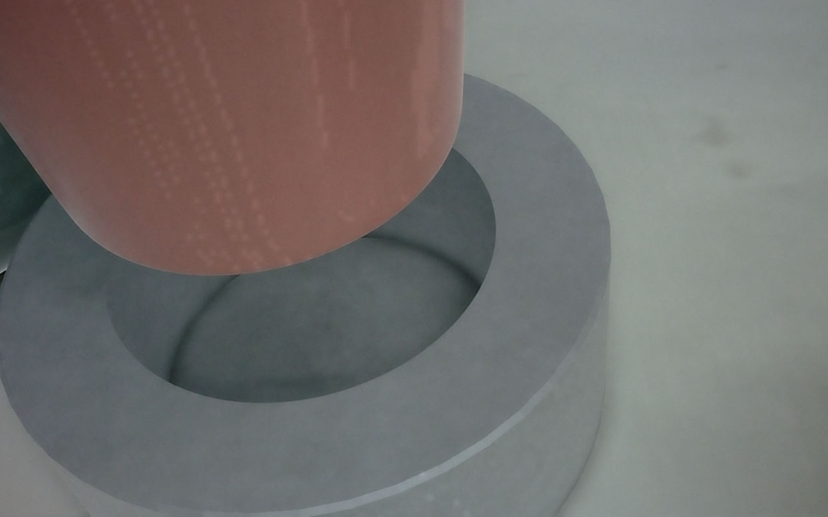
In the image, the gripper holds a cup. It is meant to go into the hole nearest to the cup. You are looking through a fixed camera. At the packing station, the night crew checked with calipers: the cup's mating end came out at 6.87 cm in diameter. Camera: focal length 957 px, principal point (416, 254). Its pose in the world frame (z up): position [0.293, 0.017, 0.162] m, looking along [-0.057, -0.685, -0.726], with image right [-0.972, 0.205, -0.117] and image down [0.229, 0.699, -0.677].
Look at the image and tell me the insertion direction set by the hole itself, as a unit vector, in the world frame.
[0.00, 0.00, -1.00]

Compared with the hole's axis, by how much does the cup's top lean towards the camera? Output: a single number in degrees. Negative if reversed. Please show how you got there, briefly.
If it were straight, the cup would be seen about 53° from end-on
It's seen about 52° from end-on
Its top leans 53 - 52 = 1° nearer to the camera, so its bottom points further from the camera
Final answer: 1

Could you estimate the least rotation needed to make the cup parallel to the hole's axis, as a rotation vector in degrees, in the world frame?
[0, 0, 0]

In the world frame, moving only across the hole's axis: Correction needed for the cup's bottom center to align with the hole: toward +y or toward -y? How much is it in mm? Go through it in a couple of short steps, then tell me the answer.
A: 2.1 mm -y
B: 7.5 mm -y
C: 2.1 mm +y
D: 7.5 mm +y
Move to the right ≈ 0.7 mm, along [-1.00, -0.08, 0.00]
Move further from the camera ≈ 7.4 mm, along [0.08, -1.00, 0.00]
y: 0.7 × -0.08 + 7.4 × -1.0 = -7.5 mm
Final answer: B

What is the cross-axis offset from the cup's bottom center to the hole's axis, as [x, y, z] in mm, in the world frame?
[-0.1, -7.5, 0.0]

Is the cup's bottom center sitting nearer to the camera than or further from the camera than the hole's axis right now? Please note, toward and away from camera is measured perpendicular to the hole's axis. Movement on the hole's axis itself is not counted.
nearer

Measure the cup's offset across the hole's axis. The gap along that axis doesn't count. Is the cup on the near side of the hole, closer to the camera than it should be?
Yes

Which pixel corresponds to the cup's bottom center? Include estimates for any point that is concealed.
(262, 131)

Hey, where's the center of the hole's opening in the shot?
(299, 238)

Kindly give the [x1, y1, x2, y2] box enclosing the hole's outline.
[105, 113, 495, 402]

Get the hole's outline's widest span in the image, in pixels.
399 px

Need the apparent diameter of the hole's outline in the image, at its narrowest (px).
277 px

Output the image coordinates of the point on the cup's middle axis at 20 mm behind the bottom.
(228, 20)

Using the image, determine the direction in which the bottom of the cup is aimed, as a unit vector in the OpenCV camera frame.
[0.12, 0.67, 0.73]

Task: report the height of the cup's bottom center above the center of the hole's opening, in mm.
30.9 mm

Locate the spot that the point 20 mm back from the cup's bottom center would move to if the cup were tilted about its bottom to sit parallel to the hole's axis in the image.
(228, 19)

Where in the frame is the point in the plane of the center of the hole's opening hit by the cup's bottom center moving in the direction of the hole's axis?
(304, 267)
